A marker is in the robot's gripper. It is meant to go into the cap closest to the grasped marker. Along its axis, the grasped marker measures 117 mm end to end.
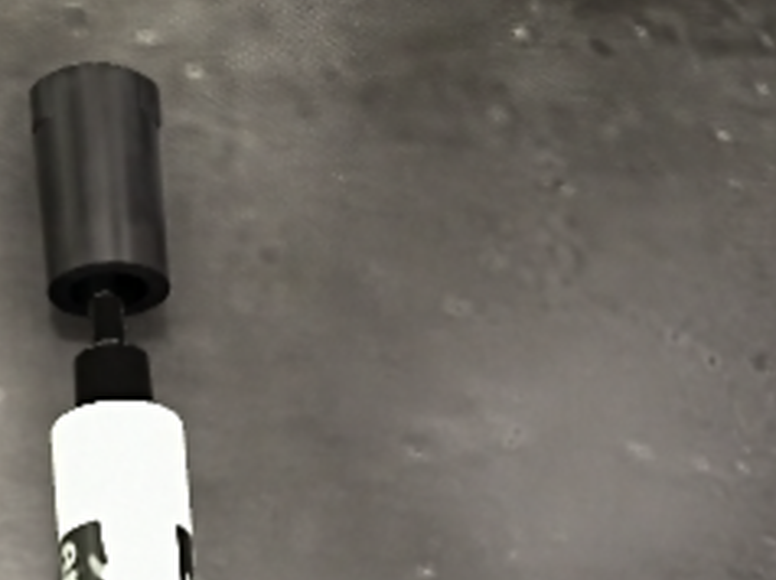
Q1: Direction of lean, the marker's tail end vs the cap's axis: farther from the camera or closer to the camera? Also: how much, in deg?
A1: 5 degrees closer
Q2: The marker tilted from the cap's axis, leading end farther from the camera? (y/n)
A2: yes
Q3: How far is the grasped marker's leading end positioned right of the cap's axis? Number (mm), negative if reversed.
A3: -0.5
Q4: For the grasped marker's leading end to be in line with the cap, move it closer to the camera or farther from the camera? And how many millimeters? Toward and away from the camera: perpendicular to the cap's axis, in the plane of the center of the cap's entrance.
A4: 5.2 mm farther
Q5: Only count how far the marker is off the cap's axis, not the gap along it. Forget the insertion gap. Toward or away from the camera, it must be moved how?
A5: Away from the camera
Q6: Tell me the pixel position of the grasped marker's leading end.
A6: (104, 289)
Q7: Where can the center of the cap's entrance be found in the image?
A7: (108, 291)
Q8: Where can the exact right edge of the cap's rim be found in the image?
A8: (149, 288)
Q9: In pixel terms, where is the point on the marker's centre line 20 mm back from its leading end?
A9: (116, 425)
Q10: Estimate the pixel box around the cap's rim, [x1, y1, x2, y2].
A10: [68, 271, 148, 309]
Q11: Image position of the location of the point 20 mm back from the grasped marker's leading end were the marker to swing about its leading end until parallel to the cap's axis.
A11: (115, 431)
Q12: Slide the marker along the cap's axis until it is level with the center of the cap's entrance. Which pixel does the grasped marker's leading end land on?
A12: (103, 272)
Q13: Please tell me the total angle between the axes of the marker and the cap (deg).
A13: 5
